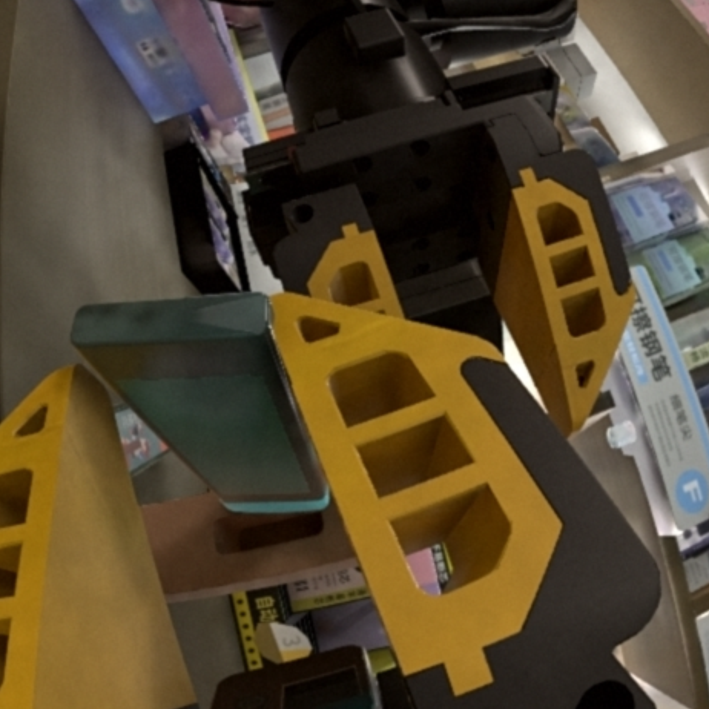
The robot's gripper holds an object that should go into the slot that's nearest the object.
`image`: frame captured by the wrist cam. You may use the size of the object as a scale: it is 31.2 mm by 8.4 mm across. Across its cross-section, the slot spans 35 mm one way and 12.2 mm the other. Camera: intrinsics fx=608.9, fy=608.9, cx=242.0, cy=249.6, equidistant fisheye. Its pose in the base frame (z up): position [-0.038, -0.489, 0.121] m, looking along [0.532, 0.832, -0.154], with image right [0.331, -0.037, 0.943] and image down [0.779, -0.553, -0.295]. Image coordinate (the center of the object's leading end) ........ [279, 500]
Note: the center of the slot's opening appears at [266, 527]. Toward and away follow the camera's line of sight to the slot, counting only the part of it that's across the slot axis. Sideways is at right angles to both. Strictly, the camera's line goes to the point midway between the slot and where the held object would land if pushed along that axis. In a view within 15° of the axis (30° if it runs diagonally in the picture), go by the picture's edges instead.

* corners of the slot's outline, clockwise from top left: [210, 519], [317, 495], [325, 532], [216, 556]
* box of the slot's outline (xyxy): [210, 495, 325, 556]
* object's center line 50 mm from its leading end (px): [248, 452]
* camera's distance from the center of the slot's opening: 19.4 cm
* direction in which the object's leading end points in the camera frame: [0.20, 0.59, 0.78]
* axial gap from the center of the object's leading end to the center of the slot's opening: 1.7 mm
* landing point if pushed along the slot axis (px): [280, 501]
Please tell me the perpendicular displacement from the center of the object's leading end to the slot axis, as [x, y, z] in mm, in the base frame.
[2.6, -6.7, -5.9]
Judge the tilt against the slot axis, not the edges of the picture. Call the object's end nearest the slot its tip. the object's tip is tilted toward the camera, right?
no
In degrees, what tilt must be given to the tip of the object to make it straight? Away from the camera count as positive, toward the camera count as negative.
-3°
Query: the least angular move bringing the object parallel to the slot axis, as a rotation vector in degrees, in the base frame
[2, -6, 3]
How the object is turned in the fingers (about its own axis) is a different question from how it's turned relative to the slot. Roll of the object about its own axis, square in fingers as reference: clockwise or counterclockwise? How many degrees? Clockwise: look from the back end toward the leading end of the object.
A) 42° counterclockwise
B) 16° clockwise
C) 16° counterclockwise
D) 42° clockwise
B
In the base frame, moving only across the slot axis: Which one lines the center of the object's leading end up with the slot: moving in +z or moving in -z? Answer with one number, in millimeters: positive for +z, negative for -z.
-5.9
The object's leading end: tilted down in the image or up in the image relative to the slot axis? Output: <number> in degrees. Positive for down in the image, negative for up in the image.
+6
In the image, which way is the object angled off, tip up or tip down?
Tip down
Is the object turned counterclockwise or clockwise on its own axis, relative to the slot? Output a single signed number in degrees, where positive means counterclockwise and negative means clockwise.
-11
